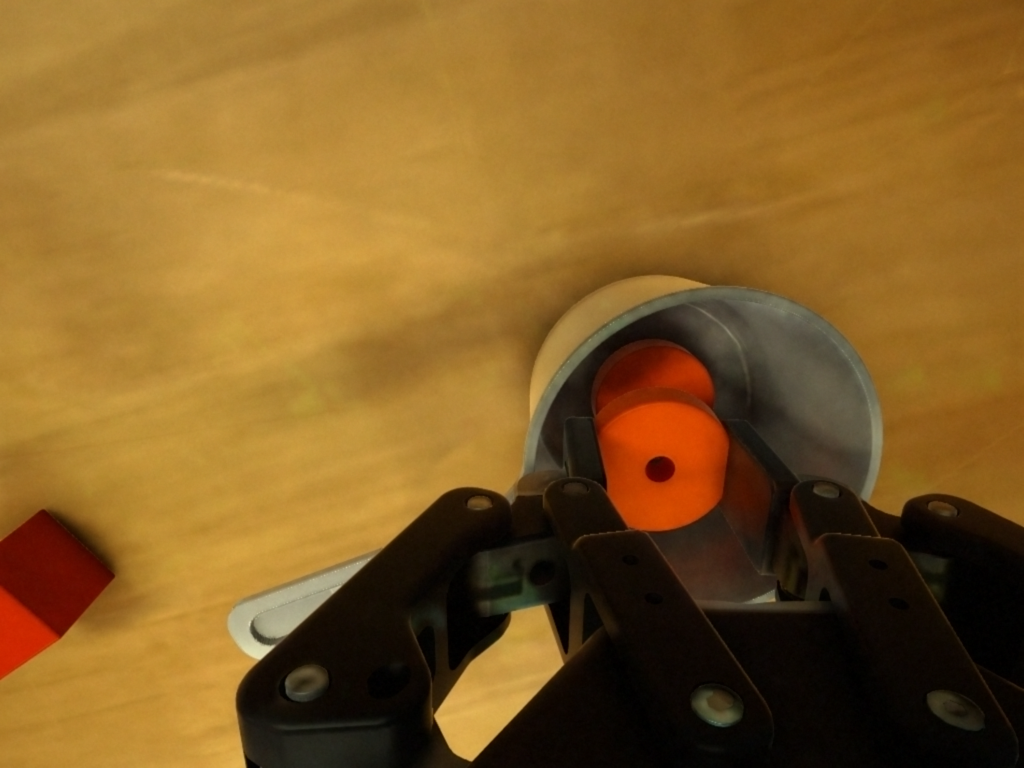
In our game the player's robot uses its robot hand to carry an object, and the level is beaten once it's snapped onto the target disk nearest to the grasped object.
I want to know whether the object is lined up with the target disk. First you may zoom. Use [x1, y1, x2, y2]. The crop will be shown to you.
[510, 290, 800, 580]
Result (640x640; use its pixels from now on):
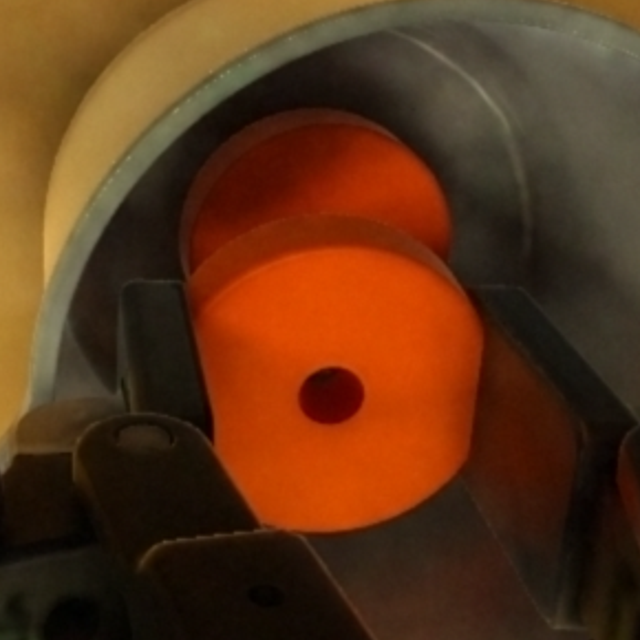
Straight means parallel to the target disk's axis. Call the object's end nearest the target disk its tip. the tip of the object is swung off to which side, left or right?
right
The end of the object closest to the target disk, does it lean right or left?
It leans right.
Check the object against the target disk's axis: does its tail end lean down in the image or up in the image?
Down
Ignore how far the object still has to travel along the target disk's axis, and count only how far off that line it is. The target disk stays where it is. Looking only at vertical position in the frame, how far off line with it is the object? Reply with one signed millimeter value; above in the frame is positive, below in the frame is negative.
-2 mm
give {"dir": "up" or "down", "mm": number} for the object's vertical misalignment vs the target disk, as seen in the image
{"dir": "down", "mm": 2}
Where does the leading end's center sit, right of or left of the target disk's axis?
Left
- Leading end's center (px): (314, 354)
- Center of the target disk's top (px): (322, 253)
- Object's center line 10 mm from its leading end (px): (330, 396)
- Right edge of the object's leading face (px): (470, 356)
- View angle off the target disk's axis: 25°
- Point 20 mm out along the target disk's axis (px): (363, 307)
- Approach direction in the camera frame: [-0.05, -0.31, 0.95]
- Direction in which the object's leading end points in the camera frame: [0.02, -0.37, 0.93]
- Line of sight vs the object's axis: 30°
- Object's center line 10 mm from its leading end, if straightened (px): (336, 391)
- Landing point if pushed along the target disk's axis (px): (258, 266)
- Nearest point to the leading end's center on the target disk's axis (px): (388, 340)
